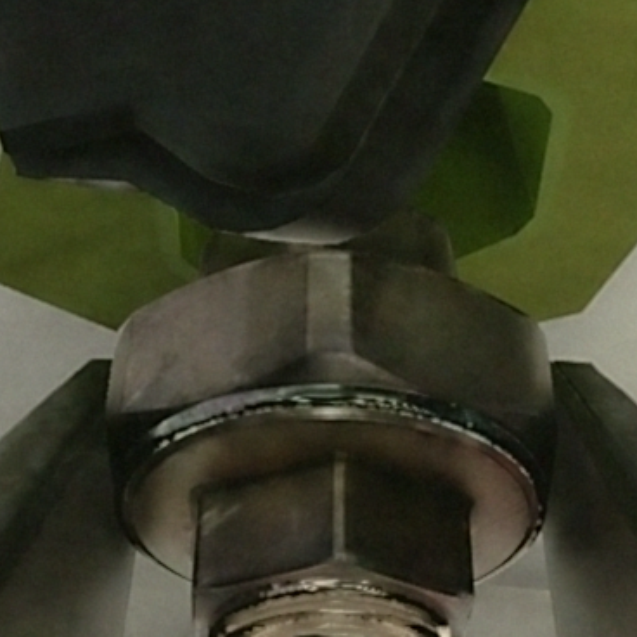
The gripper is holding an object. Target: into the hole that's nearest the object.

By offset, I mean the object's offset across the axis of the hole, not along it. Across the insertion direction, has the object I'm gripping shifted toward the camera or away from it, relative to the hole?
It has shifted toward the camera.
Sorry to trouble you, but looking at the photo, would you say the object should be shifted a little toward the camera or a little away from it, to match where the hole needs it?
away
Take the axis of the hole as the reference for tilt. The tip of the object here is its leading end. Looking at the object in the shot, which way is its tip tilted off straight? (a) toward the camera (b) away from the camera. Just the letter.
b
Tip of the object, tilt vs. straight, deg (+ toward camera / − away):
-5°
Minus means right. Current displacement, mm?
4.3 mm
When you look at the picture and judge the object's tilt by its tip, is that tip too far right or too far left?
The tip is too far right.
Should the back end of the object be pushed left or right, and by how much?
Right, 8°
